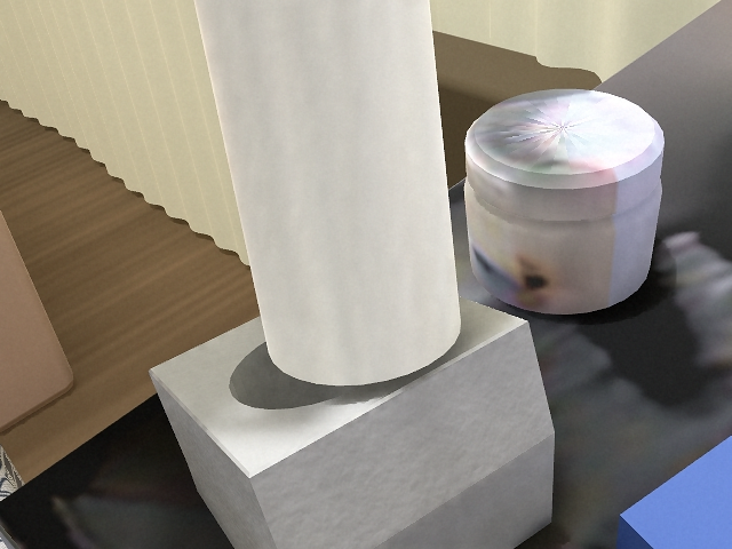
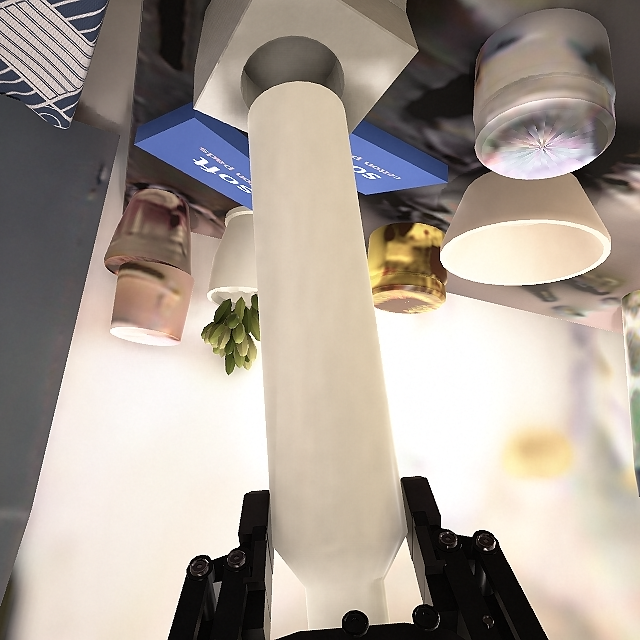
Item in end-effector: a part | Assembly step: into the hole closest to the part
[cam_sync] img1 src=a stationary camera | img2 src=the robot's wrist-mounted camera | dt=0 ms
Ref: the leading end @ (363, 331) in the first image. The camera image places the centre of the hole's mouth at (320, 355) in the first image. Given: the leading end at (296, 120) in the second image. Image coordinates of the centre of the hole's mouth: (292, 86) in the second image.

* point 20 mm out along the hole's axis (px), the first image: (293, 276)
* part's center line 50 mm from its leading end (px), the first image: (329, 105)
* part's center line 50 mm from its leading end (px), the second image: (306, 218)
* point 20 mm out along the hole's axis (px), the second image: (296, 117)
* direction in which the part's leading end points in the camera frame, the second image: [-0.10, -0.92, 0.39]
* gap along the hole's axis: 5.2 mm
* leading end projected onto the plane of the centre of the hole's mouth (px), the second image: (295, 112)
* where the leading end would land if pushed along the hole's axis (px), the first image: (370, 352)

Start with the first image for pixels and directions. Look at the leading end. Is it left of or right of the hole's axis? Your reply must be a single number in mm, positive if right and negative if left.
10.7

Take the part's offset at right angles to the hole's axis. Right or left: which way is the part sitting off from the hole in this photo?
right

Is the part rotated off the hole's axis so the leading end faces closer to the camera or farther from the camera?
farther

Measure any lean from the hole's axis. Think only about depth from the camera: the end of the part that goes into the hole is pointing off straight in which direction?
Away from the camera

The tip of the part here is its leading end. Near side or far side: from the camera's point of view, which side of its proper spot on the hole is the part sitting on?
Near side

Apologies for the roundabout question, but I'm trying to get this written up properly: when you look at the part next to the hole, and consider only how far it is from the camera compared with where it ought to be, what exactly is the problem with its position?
It's too close to the camera

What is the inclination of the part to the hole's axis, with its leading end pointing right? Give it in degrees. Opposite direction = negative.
-8
